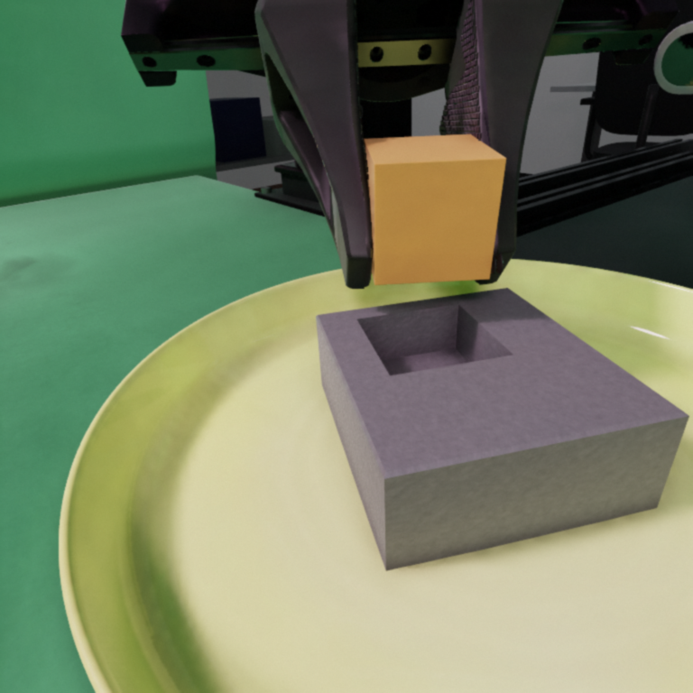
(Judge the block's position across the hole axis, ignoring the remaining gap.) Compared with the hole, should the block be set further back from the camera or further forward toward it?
Further forward
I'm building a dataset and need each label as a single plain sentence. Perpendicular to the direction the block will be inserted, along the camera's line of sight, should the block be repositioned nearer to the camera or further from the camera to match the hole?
It should be repositioned nearer to the camera.
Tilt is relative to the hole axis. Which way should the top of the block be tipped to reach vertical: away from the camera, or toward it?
away
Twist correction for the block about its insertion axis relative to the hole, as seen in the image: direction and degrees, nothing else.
counterclockwise 10°
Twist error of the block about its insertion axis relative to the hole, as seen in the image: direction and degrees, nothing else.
clockwise 10°
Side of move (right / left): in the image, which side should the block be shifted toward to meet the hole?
Right
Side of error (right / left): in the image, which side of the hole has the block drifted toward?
Left
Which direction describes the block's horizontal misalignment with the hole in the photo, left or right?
Left
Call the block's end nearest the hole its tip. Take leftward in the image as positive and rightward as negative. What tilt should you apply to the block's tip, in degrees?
-2°
